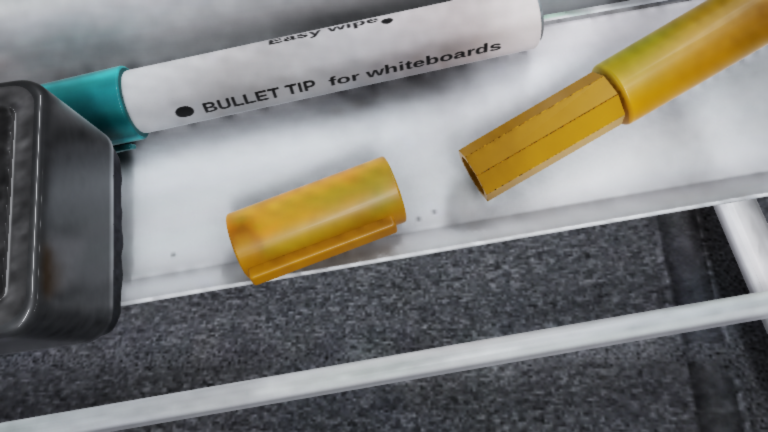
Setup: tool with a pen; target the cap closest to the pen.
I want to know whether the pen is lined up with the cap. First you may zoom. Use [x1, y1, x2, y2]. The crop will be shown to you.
[250, 0, 640, 390]
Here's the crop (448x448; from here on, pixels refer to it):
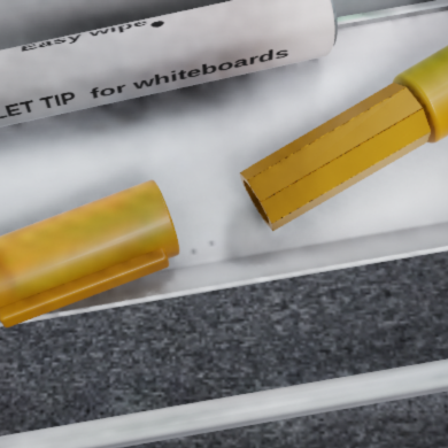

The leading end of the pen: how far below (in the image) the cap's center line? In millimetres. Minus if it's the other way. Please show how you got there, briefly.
Leading end at (256, 202), cap at (166, 216)
Gap along the axis ≈ 18.3 mm
Pushed straight in, it lands at (172, 232)
Its miss has a component of 16.2 px toward the bottom of the picture
Scale that way ≈ 4.95 px/mm
Offset = 16.2 / 4.95 = 3.3 mm
So: 3.3

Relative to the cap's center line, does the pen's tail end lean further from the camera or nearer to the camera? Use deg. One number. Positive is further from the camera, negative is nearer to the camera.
-8

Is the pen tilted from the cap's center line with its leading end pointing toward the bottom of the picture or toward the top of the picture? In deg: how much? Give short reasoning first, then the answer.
Leading end at (256, 202)
30 mm back along its center line: (385, 126)
If it were straight, that would be at (390, 154)
The difference has a component of 27.2 px toward the top of the picture
At about 4.89 px/mm, that's 27.2 / 4.89 = 5.6 mm
Its tail end leans asin(5.6 / 30) = 11° that way, so its leading end points toward the bottom of the picture
So: Down, 11 degrees
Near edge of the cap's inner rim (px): (170, 215)
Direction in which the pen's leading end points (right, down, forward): [-0.86, 0.50, 0.06]
